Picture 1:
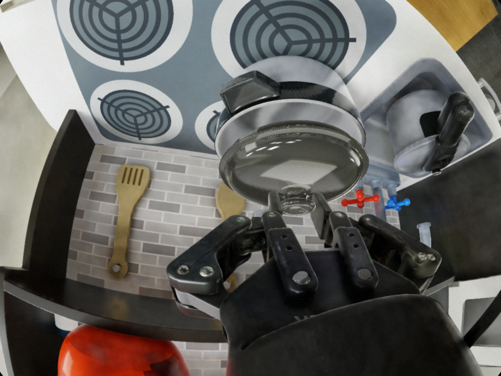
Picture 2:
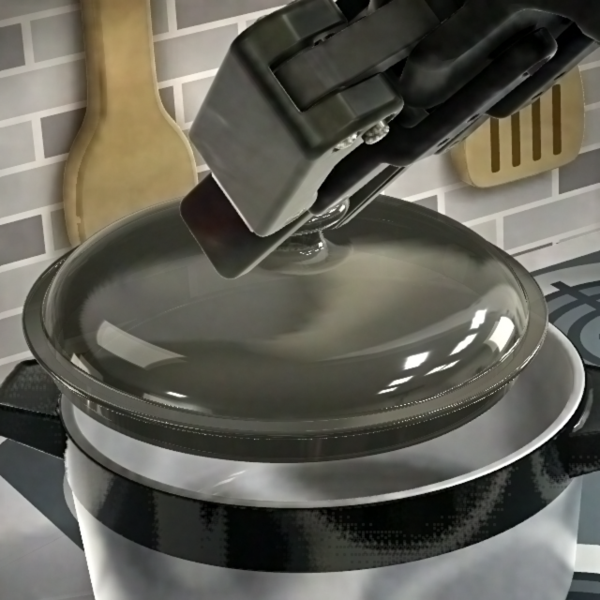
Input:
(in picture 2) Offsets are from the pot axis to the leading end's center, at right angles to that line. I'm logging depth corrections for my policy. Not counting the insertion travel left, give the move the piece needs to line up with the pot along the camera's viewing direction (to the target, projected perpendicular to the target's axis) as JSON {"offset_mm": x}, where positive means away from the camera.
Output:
{"offset_mm": -2.9}
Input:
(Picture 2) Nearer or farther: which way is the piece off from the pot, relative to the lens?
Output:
Farther
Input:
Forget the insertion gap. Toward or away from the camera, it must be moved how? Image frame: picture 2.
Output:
Toward the camera
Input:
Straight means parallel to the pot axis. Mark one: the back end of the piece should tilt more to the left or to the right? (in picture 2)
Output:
left
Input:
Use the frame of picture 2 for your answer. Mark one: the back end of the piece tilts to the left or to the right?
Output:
right
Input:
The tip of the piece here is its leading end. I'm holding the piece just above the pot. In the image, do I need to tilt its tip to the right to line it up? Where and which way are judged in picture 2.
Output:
Yes
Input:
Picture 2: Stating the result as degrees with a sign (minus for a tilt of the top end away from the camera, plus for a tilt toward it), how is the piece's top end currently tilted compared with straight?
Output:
+3°
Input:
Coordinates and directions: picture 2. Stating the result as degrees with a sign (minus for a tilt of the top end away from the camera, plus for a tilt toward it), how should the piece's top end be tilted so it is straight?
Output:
-3°
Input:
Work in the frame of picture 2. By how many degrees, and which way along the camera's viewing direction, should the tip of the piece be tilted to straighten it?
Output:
3° toward the camera
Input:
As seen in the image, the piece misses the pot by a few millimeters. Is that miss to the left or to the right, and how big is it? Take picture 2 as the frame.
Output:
To the left, 8.1 mm
